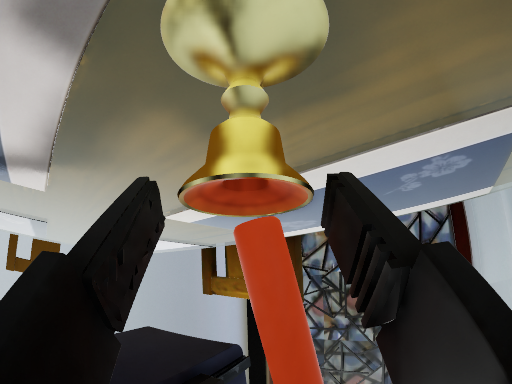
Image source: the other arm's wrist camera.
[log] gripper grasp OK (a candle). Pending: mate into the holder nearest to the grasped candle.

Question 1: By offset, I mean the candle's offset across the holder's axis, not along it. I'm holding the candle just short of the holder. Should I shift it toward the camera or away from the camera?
I should shift it away from the camera.
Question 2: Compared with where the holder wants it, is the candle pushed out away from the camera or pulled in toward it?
Pulled in
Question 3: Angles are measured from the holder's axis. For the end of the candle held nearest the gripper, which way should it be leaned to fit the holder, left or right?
left
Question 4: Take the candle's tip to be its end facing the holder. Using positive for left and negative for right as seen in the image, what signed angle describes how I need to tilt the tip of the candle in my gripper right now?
-12.8°
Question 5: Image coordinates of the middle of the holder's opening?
[245, 202]
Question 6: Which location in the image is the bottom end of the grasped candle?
[255, 223]
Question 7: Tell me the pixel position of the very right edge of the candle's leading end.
[279, 217]
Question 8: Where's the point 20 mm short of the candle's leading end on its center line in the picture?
[277, 305]
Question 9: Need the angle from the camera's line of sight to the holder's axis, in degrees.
73.6
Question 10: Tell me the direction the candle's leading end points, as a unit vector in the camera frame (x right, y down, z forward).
[-0.25, -0.92, 0.31]
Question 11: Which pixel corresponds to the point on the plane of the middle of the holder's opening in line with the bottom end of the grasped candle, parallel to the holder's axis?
[255, 197]
